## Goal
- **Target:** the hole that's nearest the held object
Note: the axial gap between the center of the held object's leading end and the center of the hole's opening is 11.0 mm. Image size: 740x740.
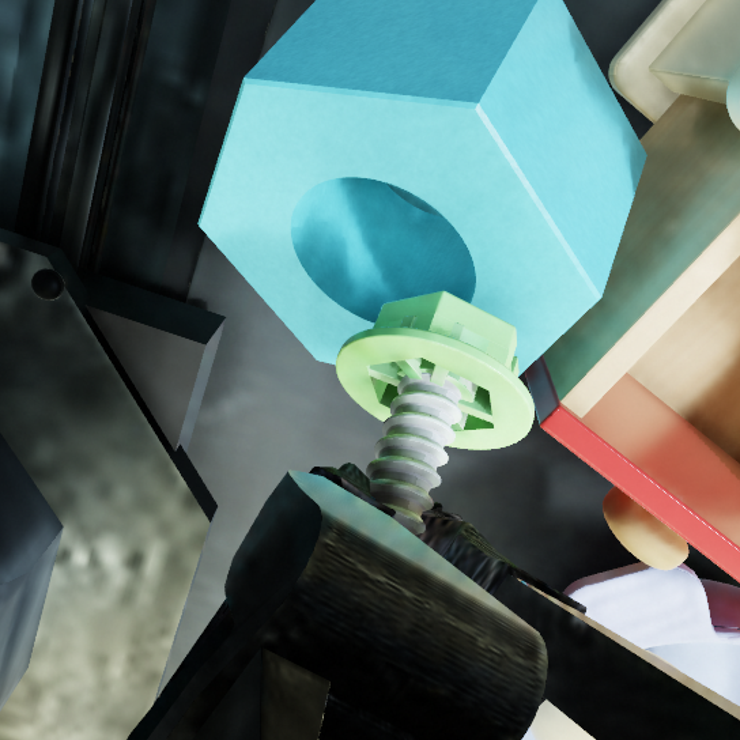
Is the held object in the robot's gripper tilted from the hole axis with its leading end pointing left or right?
Left

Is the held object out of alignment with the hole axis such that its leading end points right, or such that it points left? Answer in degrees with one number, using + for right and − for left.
-5

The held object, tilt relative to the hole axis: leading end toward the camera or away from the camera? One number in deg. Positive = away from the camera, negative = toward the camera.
-7
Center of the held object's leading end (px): [452, 336]
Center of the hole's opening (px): [380, 259]
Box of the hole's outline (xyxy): [290, 177, 475, 330]
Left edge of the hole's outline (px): [292, 213]
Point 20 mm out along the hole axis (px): [336, 334]
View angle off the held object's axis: 58 deg
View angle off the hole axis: 48 deg
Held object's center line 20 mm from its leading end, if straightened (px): [412, 423]
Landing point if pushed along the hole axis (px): [471, 294]
